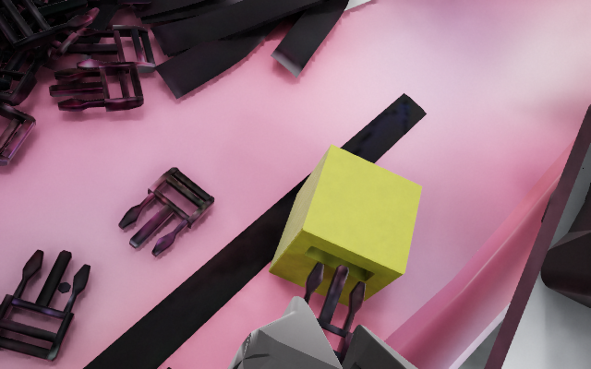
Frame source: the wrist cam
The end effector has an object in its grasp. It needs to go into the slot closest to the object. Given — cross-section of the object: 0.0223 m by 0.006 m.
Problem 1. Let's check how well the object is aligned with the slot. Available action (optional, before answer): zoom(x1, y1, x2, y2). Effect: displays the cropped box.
zoom(280, 200, 440, 360)
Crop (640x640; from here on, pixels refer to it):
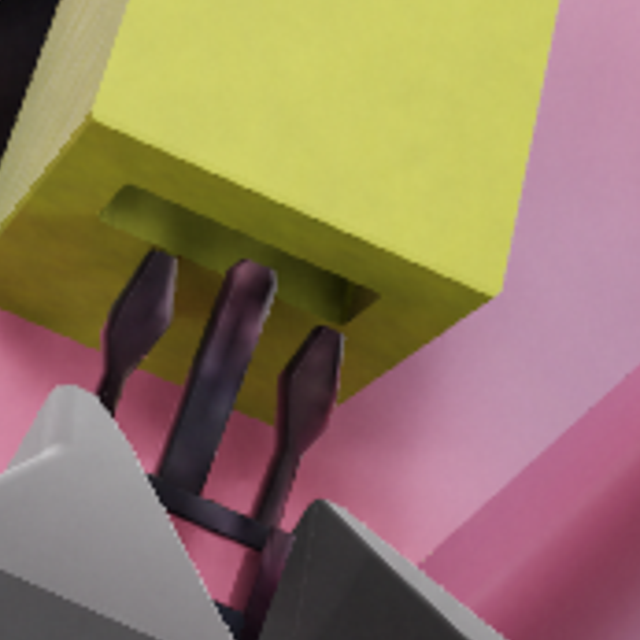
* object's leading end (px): [256, 266]
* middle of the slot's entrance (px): [237, 256]
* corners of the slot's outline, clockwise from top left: [126, 181], [384, 295], [342, 327], [94, 218]
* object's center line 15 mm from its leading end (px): [196, 427]
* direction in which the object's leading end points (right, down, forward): [0.37, -0.88, 0.30]
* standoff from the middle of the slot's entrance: 1.2 mm
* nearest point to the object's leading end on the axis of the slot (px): [234, 267]
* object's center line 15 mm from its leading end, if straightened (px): [213, 420]
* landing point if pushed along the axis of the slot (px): [259, 254]

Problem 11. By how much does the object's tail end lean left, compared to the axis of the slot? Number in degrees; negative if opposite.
5

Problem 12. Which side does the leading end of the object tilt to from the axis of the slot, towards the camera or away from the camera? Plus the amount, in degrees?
16° towards

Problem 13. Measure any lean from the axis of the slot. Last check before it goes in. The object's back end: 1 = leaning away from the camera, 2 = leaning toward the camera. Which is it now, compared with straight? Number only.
1

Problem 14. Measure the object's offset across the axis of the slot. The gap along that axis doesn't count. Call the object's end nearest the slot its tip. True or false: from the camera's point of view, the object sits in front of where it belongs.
True

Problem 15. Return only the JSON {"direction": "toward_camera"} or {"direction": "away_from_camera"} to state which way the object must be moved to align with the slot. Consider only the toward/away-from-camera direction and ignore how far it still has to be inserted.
{"direction": "away_from_camera"}
